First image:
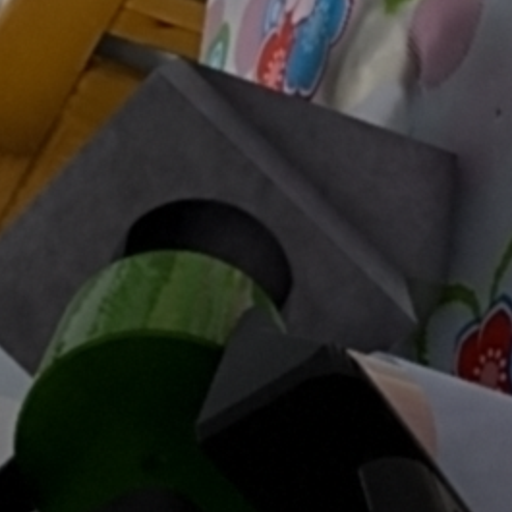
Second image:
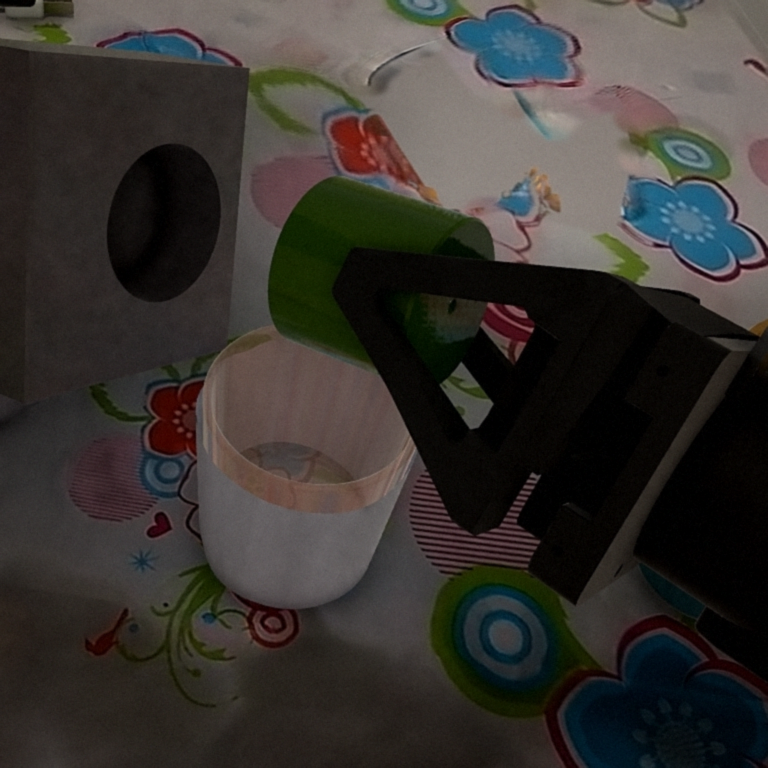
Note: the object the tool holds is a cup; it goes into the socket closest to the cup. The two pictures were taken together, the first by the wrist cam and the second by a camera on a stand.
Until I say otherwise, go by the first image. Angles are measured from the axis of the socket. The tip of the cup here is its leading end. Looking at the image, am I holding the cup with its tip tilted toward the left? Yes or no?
Yes

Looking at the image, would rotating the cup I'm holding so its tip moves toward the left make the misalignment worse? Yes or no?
Yes

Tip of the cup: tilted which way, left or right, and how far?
4° to the left

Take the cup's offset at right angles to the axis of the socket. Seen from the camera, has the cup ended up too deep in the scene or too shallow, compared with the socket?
Too shallow

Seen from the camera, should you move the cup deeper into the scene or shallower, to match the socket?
Deeper

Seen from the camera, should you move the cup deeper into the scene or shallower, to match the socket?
Deeper
